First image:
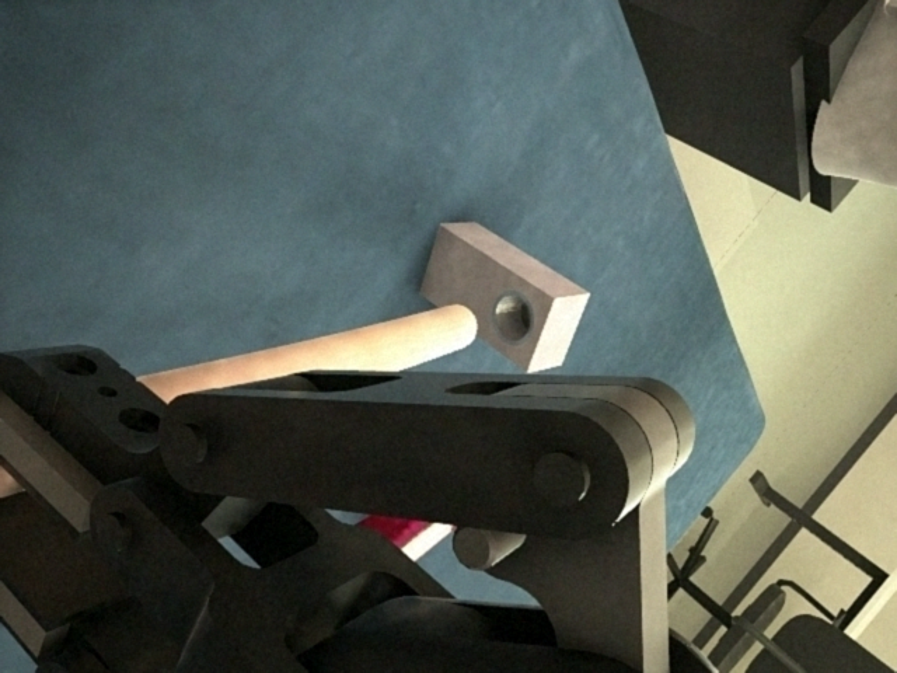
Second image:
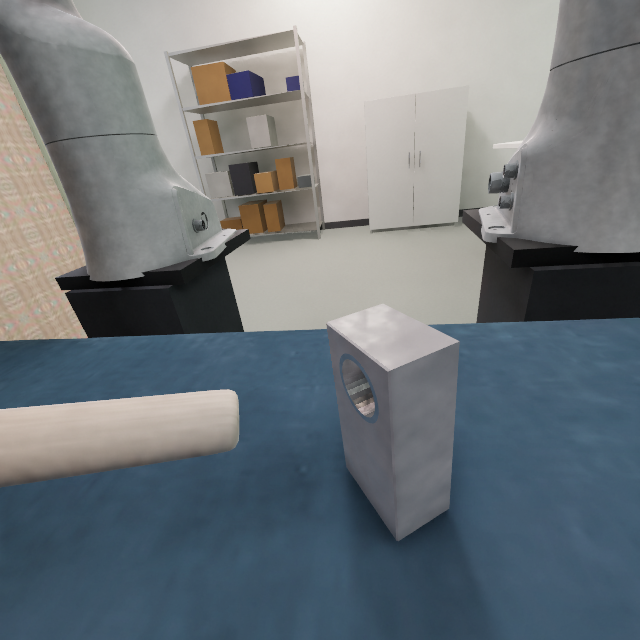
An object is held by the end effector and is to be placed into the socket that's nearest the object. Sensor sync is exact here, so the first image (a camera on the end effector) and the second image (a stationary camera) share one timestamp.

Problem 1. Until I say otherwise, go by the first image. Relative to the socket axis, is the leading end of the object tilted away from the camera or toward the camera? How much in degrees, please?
away, 16.5 degrees
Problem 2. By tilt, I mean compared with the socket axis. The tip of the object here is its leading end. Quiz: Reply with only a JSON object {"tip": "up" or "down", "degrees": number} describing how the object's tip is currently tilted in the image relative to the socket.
{"tip": "up", "degrees": 2.5}
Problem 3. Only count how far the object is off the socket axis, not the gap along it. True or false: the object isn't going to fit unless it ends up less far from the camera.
False
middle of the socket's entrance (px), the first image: (512, 318)
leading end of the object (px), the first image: (460, 325)
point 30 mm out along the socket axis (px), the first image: (455, 327)
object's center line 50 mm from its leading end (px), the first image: (380, 346)
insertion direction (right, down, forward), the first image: [0.70, -0.12, 0.70]
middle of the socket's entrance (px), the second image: (357, 388)
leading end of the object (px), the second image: (238, 418)
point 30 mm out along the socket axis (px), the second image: (253, 432)
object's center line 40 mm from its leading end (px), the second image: (39, 438)
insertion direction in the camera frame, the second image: [0.90, -0.29, 0.33]
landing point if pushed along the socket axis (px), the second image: (350, 373)
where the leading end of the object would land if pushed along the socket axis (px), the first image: (521, 315)
